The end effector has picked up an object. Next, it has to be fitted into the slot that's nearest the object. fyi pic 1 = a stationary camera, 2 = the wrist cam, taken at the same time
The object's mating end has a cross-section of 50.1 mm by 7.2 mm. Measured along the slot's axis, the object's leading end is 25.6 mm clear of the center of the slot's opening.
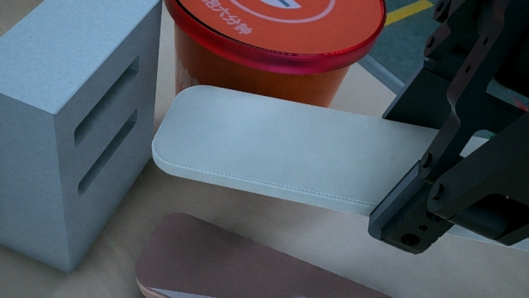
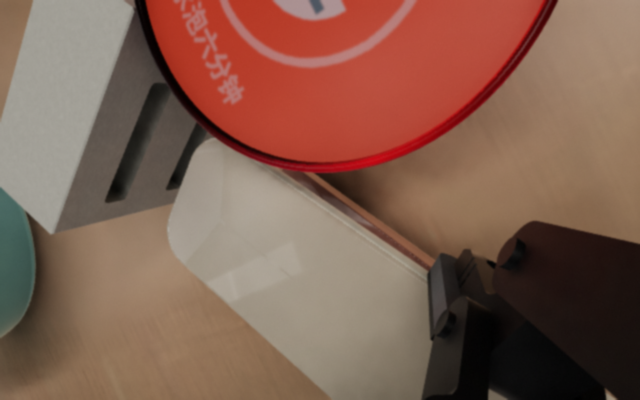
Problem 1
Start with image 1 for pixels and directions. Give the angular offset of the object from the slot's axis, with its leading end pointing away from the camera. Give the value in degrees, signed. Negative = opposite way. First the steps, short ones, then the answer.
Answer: If it were straight, the object would be seen about 75° from end-on
It's seen about 73° from end-on
Its rear end leans 75 - 73 = 2° towards the camera, so its leading end points away from the camera
So: +2

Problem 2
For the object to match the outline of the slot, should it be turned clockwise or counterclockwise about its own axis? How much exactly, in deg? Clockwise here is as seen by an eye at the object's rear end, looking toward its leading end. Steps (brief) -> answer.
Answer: Across its leading end, its midline runs from (163, 115) to (164, 127)
Matched to the slot, that would run from (163, 115) to (165, 127)
So it's rolled about 1° clockwise
So: counterclockwise, 1°

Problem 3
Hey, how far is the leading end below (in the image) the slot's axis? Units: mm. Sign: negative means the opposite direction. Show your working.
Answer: Leading end at (164, 121), slot at (109, 98)
Gap along the axis ≈ 25.6 mm
Pushed straight in, it lands at (108, 99)
Its miss has a component of 1.3 px down in the image
Scale that way ≈ 2.39 px/mm
Offset = 1.3 / 2.39 = 0.5 mm
So: +0.5

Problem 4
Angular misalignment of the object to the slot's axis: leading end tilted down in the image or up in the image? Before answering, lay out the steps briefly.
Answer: Leading end at (164, 121)
50 mm back along its center line: (282, 145)
If it were straight, that would be at (276, 165)
The difference has a component of 20.9 px up in the image
At about 2.46 px/mm, that's 20.9 / 2.46 = 8.5 mm
Its rear end leans asin(8.5 / 50) = 10° that way, so its leading end points down in the image
So: down
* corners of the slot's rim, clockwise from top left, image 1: (139, 53), (138, 71), (75, 149), (73, 130)
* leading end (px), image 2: (185, 186)
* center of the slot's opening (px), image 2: (137, 146)
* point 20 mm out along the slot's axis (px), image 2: (175, 176)
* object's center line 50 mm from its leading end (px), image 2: (285, 265)
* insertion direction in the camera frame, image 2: [-0.78, -0.59, 0.21]
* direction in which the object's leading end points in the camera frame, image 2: [-0.77, -0.52, 0.37]
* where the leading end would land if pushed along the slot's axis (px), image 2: (137, 147)
